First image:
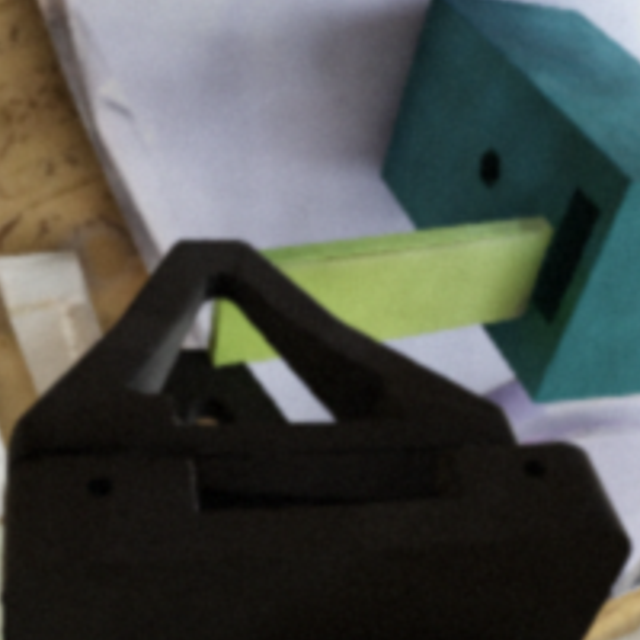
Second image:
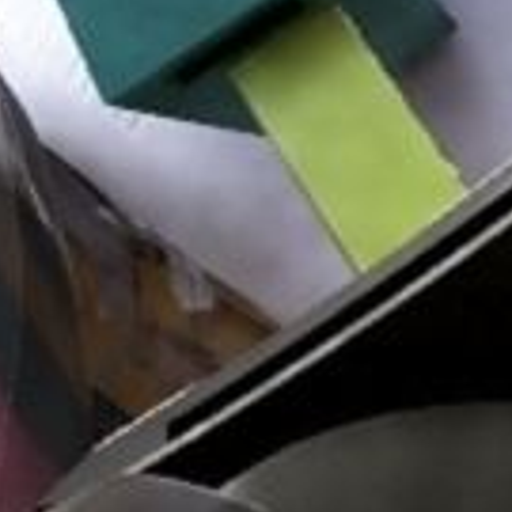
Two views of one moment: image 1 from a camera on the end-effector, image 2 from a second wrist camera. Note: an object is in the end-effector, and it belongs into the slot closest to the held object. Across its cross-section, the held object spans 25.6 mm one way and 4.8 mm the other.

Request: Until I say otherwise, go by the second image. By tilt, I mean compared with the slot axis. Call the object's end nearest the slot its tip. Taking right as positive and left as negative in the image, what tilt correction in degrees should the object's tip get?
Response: 3°
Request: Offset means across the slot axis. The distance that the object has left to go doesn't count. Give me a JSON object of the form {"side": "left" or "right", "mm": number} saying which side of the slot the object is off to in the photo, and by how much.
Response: {"side": "right", "mm": 8.6}
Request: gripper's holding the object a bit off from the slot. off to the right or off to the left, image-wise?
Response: to the right
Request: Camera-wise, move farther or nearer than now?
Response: Nearer
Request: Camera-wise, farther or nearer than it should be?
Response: Farther
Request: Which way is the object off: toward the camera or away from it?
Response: Away from the camera, 4.2 mm.
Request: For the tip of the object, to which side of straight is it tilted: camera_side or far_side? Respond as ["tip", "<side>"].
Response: ["tip", "far_side"]
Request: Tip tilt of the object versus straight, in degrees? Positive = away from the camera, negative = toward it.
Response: +6°
